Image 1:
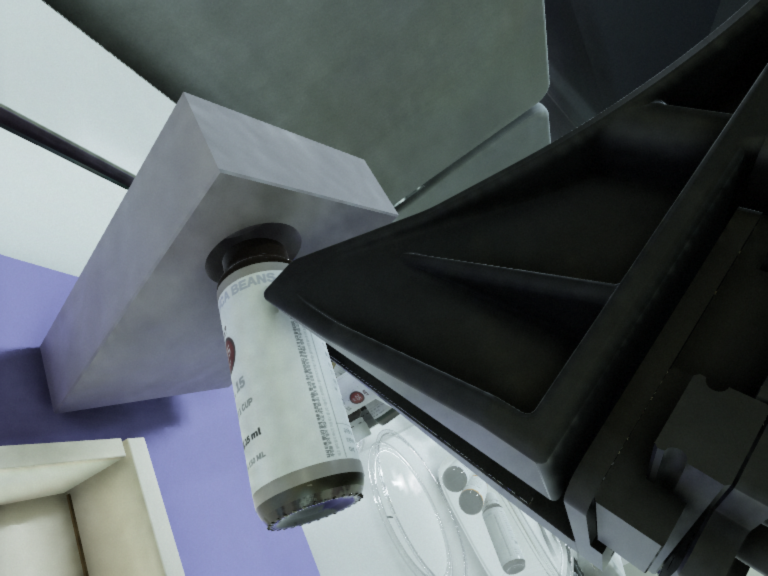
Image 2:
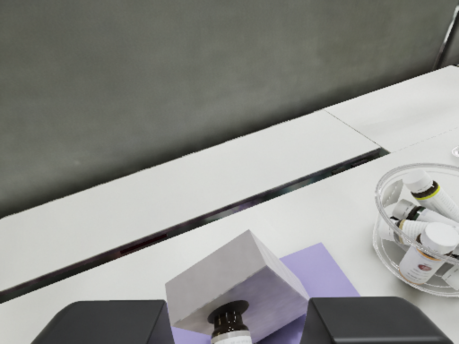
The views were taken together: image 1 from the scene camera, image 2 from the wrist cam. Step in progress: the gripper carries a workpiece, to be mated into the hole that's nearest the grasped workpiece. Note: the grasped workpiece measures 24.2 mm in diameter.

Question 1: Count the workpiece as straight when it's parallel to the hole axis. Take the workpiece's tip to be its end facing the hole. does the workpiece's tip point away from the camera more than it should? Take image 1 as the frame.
yes
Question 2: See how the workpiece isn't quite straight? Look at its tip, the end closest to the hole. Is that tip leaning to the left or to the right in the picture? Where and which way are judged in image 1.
Right
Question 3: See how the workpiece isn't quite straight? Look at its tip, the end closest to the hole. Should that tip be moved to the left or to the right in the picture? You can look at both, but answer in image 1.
Left
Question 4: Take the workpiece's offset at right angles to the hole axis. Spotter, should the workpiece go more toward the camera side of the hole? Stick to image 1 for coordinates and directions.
No
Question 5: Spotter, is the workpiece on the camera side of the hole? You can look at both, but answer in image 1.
Yes
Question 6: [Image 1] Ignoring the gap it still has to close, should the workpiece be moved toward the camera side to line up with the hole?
No
